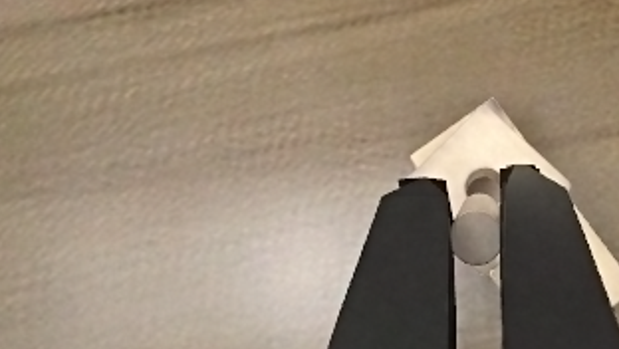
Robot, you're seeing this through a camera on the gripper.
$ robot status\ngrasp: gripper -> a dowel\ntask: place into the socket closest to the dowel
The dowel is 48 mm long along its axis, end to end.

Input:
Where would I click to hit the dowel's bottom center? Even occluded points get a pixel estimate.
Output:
[479, 214]

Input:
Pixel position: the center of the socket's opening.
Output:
[485, 187]

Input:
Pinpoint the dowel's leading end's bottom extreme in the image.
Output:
[480, 234]

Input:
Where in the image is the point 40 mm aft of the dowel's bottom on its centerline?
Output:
[476, 233]

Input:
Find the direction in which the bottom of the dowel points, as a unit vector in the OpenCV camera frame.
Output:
[0.10, 0.17, 0.98]

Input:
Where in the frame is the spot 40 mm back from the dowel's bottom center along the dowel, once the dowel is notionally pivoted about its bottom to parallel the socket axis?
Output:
[482, 197]

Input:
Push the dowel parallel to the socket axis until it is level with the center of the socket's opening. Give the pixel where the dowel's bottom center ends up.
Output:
[479, 215]

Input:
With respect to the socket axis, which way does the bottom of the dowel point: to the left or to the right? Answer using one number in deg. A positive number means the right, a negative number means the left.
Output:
2

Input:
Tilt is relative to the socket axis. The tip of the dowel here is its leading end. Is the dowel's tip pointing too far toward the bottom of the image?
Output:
No

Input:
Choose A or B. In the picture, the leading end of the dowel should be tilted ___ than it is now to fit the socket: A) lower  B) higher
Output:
A

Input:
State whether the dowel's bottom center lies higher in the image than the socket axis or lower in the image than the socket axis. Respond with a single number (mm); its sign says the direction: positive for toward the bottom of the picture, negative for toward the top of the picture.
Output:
6

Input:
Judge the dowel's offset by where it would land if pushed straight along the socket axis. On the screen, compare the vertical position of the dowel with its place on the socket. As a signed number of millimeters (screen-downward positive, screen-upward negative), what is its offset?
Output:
+6 mm
